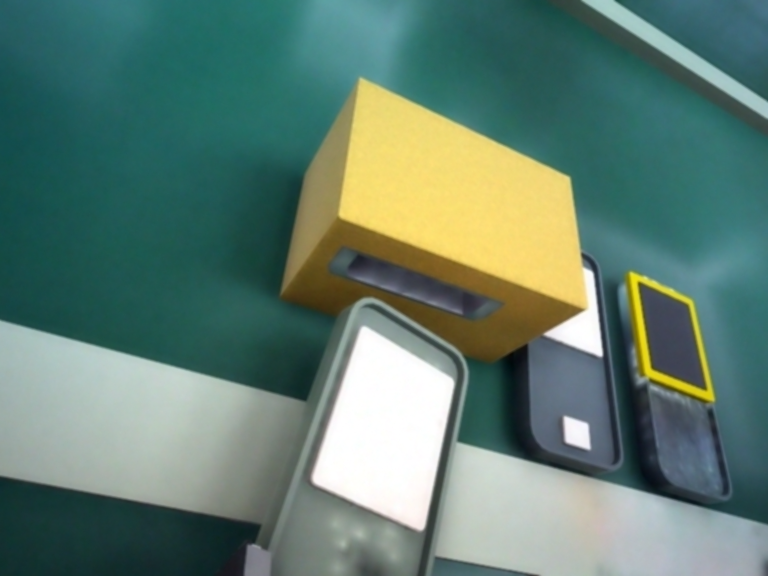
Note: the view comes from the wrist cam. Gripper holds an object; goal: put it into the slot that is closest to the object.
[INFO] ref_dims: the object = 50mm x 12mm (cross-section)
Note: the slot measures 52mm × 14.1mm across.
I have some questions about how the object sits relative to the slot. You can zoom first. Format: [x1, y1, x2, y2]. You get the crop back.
[240, 146, 670, 576]
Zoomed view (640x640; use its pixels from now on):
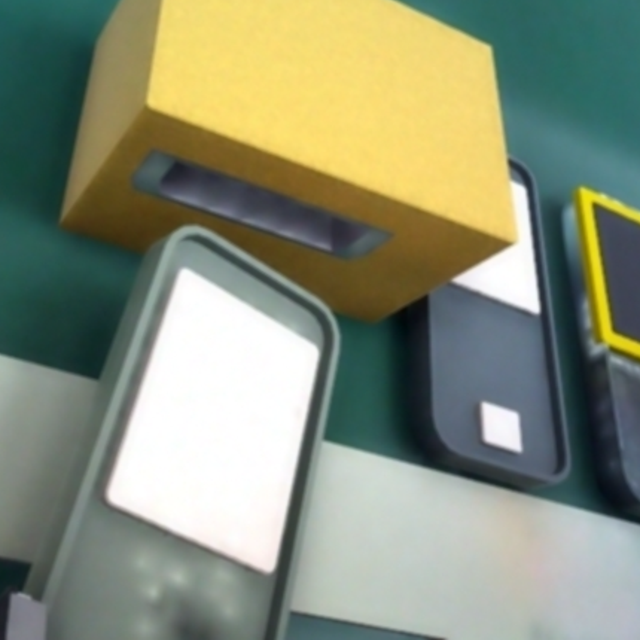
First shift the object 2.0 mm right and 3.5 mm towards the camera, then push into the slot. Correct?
Not yet. Tilt the object's tail end 10° right and 2° away from the camera, pivoting on its leading end. Roll it 9° counterclockwise, as seen from its tail end. Then make that move, and push it straight in.
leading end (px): (251, 272)
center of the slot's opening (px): (263, 210)
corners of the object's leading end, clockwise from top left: (166, 236), (193, 219), (332, 307), (301, 318)
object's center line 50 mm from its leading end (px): (193, 485)
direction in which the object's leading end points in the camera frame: [0.25, -0.80, 0.54]
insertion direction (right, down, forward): [0.08, -0.85, 0.53]
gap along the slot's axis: 14.7 mm
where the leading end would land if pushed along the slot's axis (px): (254, 218)
